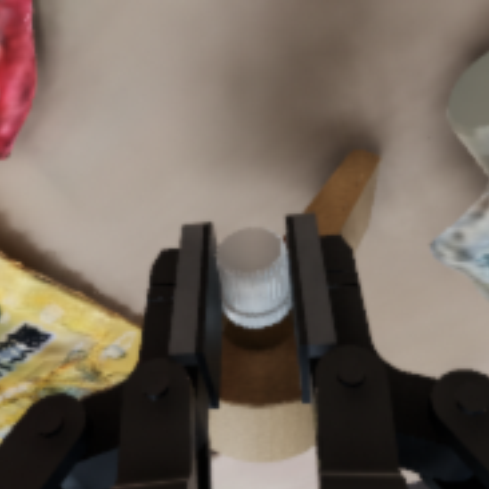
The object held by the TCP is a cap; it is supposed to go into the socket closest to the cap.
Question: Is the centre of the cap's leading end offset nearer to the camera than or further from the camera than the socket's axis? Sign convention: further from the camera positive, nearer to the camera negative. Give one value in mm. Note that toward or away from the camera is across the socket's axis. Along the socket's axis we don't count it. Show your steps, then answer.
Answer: Leading end at [257, 300], socket at [257, 317]
Gap along the axis ≈ 15.3 mm
Pushed straight in, it lands at [258, 336]
Its miss has a component of 18.7 px nearer to the camera
Scale that way ≈ 2.98 px/mm
Offset = 18.7 / 2.98 = 6.3 mm
=> -6.3
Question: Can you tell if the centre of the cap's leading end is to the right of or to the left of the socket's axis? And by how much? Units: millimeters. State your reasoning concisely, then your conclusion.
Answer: Leading end at [257, 300], socket at [257, 317]
Gap along the axis ≈ 15.3 mm
Pushed straight in, it lands at [258, 336]
Its miss has a component of 0.5 px to the right
Scale that way ≈ 3.68 px/mm
Offset = 0.5 / 3.68 = 0.1 mm
=> 0.1 mm right
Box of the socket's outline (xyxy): [218, 286, 297, 350]
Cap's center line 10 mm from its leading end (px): [254, 273]
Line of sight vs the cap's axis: 40 degrees
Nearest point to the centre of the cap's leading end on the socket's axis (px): [256, 281]
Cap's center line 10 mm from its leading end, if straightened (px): [256, 273]
